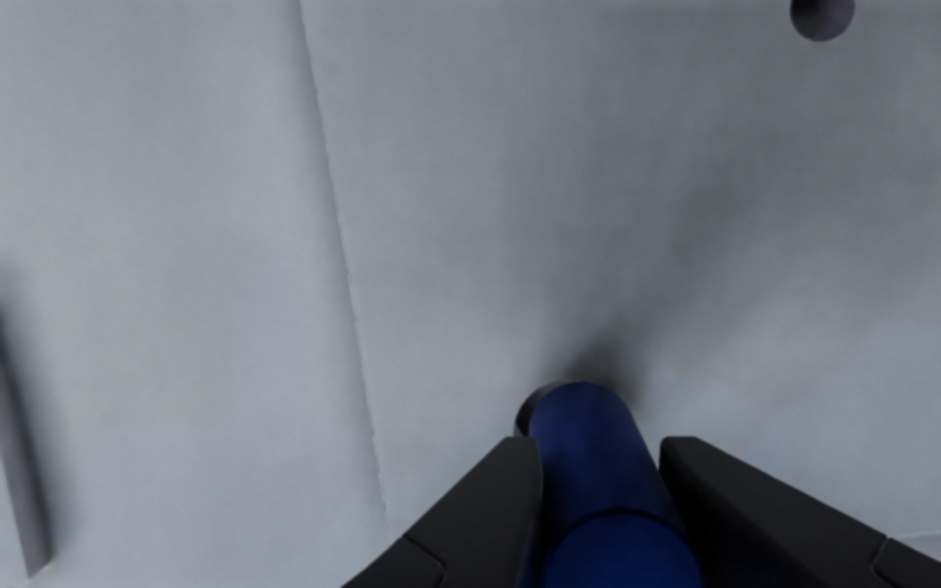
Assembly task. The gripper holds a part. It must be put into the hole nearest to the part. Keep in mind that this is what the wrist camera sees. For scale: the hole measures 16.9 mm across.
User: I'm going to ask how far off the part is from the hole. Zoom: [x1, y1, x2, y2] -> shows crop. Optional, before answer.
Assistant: [450, 238, 800, 588]
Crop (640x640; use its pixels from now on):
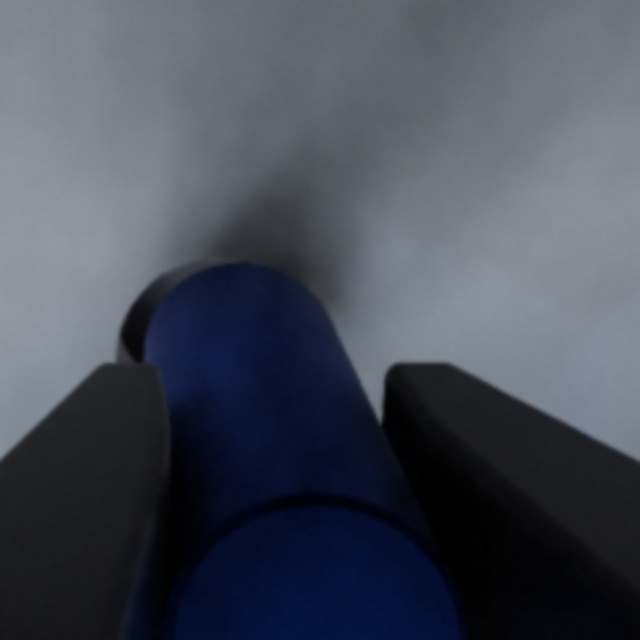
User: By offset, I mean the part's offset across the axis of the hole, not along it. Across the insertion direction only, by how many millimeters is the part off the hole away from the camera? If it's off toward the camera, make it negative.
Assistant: -1.7 mm
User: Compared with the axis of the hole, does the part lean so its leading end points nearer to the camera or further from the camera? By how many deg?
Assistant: further, 1.2 degrees
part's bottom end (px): (240, 353)
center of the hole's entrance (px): (217, 355)
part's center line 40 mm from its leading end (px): (298, 562)
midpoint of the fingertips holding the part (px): (248, 440)
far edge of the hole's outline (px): (240, 447)
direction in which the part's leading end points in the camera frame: [0.04, -0.15, 0.99]
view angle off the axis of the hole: 19.0 degrees
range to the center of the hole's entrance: 14.2 cm
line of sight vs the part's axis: 18.0 degrees
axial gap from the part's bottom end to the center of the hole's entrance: 5.7 mm
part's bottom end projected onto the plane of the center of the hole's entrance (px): (235, 331)
